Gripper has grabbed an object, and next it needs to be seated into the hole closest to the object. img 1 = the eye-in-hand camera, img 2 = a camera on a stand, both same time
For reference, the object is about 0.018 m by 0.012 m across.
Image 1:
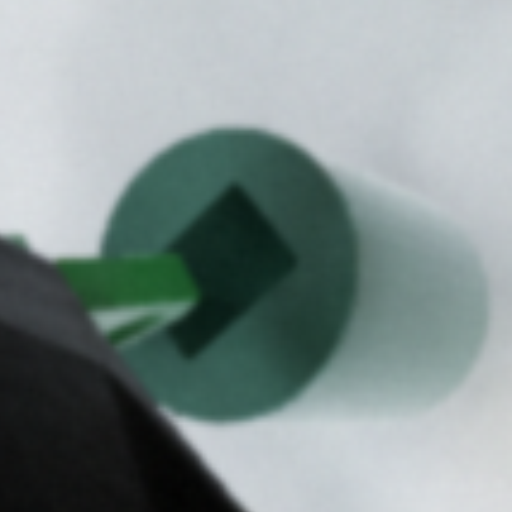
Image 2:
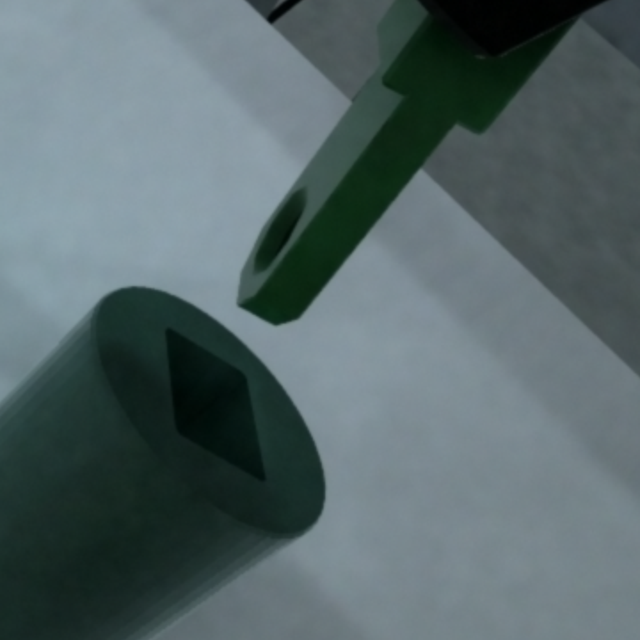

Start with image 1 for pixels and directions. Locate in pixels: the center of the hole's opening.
(211, 271)
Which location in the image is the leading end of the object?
(149, 306)
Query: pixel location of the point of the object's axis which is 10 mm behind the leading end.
(109, 311)
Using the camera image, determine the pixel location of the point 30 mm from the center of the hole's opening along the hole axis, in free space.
(70, 242)
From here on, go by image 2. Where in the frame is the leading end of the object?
(258, 299)
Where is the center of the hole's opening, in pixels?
(213, 400)
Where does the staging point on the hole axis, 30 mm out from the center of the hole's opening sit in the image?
(383, 257)
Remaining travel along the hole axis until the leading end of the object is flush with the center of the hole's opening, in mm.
15 mm
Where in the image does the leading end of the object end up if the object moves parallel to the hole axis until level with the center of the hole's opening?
(182, 366)
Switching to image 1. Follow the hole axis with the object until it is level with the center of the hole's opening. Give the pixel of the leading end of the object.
(213, 316)
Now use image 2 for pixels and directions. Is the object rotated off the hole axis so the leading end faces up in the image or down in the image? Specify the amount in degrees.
Down, 9 degrees
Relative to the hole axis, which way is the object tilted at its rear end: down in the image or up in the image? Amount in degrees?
Up, 9 degrees
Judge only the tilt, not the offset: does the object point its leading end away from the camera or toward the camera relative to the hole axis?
Away
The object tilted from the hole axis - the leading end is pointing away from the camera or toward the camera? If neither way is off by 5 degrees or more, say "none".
Away
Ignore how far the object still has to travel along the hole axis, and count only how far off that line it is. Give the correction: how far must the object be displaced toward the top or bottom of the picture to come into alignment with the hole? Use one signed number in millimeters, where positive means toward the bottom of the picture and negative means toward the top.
+6 mm
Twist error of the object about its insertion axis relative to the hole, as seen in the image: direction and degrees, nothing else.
clockwise 13°
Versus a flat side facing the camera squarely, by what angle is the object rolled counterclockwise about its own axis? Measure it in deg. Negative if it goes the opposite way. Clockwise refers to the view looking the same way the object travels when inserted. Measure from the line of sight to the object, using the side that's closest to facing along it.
15
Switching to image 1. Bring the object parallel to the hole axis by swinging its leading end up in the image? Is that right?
No
